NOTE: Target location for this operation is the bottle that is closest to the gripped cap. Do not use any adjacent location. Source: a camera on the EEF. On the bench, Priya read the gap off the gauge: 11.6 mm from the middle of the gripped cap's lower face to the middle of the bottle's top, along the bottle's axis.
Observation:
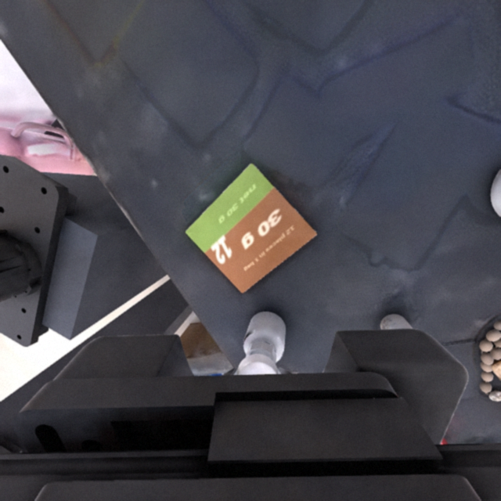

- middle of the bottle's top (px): (260,360)
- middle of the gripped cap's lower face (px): (257,372)
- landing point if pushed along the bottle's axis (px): (260,360)
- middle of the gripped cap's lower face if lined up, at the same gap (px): (258,373)

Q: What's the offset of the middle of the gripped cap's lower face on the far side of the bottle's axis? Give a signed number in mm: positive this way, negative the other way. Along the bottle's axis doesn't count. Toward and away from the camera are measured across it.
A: -0.5

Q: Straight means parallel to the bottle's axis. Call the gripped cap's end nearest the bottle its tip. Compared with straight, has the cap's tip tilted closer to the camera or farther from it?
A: Farther from the camera.

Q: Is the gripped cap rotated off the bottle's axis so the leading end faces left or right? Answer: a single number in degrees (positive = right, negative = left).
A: -7
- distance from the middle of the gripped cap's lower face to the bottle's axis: 0.6 mm
